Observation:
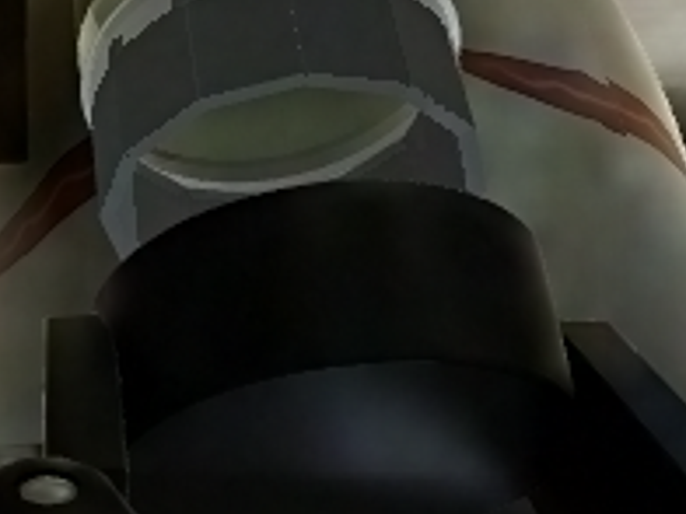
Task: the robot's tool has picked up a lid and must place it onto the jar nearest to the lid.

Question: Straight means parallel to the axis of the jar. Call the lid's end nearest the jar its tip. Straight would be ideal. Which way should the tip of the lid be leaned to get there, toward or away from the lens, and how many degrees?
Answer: Away from the lens, 4°

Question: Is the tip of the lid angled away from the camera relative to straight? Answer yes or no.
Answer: no

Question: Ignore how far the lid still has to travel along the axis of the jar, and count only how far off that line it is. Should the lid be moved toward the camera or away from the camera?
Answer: toward the camera
